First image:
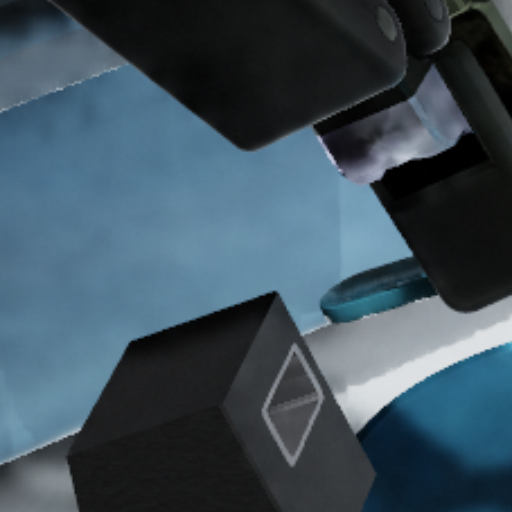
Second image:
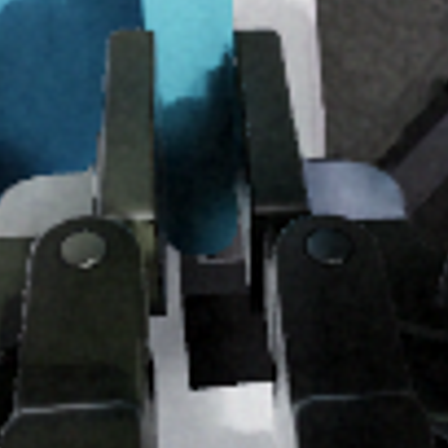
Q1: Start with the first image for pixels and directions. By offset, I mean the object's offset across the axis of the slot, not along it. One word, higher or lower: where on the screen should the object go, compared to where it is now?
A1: lower

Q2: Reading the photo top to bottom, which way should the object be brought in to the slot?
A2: Toward the bottom

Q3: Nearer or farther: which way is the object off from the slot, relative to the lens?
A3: Farther

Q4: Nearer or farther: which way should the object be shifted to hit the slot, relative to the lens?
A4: Nearer

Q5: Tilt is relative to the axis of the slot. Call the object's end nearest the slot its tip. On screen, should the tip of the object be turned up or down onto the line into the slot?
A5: down

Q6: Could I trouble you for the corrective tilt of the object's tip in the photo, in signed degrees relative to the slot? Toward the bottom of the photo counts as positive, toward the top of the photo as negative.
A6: +2°

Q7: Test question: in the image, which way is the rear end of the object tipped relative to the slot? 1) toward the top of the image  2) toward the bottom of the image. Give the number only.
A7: 2
